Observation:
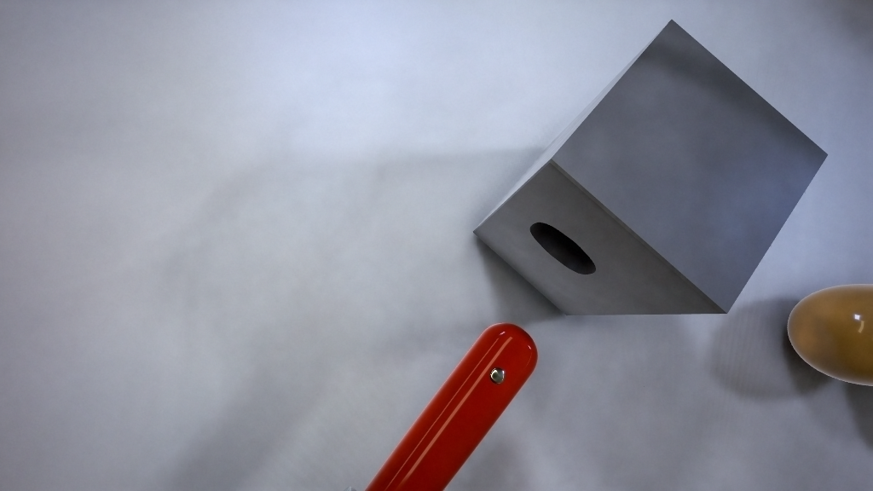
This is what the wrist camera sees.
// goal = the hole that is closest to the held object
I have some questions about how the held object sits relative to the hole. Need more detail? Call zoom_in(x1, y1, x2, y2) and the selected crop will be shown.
zoom_in(340, 131, 700, 491)
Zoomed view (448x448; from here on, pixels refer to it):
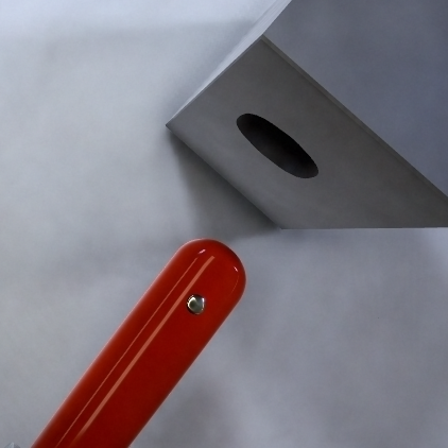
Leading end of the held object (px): (228, 248)
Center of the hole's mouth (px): (275, 146)
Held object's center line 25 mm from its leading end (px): (167, 328)
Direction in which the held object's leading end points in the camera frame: [0.64, -0.73, 0.22]
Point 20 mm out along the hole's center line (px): (230, 203)
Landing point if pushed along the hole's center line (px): (292, 165)
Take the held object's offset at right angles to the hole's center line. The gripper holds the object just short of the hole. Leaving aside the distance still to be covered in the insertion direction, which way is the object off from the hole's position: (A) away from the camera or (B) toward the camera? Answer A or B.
A
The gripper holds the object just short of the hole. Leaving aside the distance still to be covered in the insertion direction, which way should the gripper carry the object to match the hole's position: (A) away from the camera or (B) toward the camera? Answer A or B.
B
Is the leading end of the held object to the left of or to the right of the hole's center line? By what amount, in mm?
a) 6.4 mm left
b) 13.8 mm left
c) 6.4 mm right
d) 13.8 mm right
c
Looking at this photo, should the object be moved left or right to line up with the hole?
It should be moved left.
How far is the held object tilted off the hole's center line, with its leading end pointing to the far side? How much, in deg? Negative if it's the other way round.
0
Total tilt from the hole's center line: 1°
